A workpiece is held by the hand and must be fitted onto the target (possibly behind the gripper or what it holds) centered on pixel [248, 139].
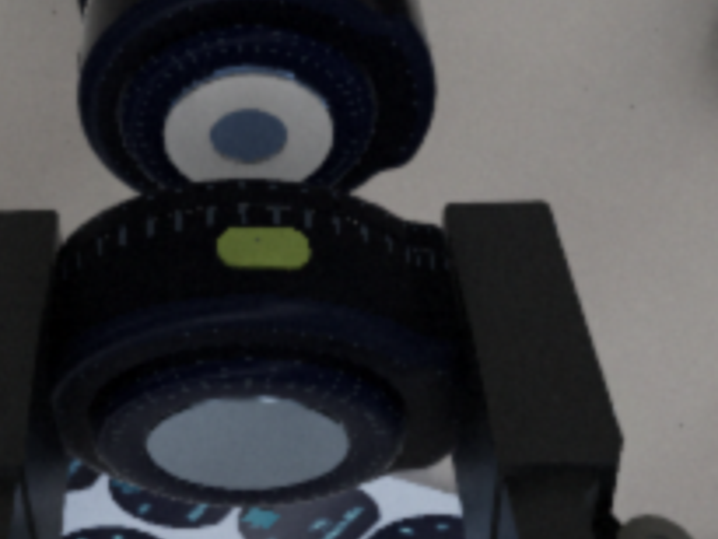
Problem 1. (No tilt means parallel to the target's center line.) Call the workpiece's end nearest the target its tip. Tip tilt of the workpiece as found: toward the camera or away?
As found, the tip is tilted 8.5° toward the camera.
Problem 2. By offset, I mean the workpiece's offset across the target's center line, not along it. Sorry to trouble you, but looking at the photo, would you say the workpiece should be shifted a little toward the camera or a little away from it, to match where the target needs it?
away
